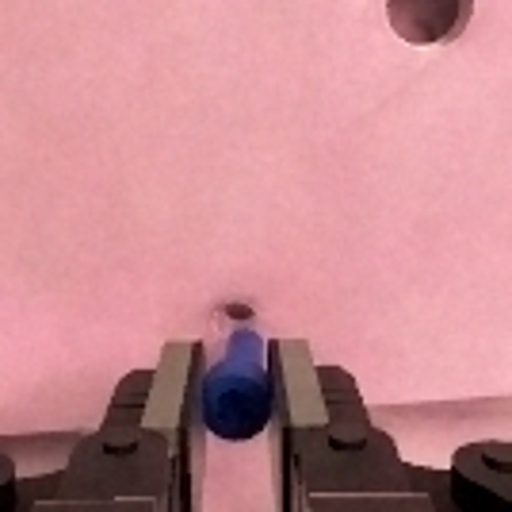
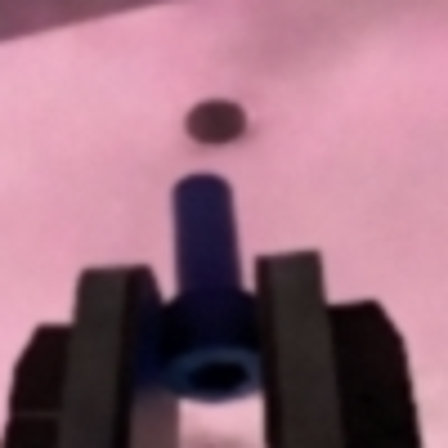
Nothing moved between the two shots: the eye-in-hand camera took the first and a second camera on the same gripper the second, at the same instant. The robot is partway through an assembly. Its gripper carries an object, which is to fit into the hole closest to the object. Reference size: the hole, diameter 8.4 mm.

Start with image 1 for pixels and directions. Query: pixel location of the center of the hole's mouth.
x=236, y=322
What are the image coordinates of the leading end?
x=245, y=346
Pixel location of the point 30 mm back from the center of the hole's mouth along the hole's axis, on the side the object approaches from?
x=224, y=381
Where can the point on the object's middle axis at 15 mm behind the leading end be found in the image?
x=239, y=379
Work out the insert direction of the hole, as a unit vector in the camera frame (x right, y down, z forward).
[0.06, -0.25, 0.97]
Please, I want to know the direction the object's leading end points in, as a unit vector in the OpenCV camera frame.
[0.06, -0.27, 0.96]
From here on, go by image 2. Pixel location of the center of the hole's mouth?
x=216, y=123
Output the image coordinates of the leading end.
x=201, y=191
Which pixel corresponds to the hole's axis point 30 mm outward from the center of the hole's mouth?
x=235, y=310
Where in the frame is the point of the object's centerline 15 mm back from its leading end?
x=210, y=288
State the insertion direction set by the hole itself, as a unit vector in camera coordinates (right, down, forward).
[-0.10, -0.64, 0.76]
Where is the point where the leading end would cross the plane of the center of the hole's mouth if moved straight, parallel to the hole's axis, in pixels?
x=196, y=123
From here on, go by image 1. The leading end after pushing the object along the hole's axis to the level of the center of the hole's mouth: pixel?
x=248, y=324
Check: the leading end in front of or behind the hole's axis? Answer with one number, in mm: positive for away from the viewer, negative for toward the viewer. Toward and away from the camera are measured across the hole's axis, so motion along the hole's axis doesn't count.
0.0
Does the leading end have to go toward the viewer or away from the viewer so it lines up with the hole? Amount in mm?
0.0 mm
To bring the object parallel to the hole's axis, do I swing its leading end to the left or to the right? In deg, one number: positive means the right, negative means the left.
0
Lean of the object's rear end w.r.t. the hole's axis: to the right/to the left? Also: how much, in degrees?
0 deg
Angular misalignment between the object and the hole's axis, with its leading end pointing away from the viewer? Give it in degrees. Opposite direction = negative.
-1
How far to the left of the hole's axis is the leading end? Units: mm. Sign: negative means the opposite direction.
-2.7
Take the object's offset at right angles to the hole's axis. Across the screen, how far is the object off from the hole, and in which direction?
2.7 mm to the right
